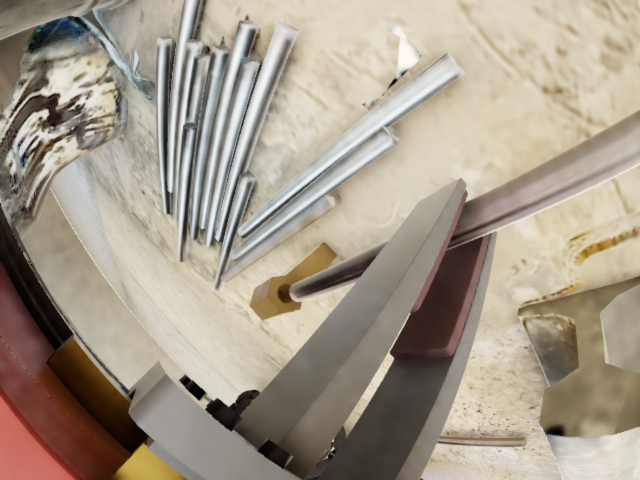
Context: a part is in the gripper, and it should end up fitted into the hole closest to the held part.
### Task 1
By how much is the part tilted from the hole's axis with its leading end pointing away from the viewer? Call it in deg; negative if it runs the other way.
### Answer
2.4
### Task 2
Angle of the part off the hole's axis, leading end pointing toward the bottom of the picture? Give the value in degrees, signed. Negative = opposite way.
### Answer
-1.5
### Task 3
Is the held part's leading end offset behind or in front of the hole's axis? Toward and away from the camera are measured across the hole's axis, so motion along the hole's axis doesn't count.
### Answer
behind
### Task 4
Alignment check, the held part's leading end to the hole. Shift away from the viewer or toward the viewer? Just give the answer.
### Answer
toward
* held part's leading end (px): [297, 292]
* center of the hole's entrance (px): [286, 293]
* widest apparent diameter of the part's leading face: 19 px
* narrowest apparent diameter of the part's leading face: 17 px
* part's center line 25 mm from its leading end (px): [316, 285]
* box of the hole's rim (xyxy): [277, 283, 295, 303]
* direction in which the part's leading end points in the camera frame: [-0.51, 0.32, 0.80]
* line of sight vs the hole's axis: 28.7°
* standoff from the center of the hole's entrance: 7.6 mm
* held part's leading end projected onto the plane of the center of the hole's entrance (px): [291, 295]
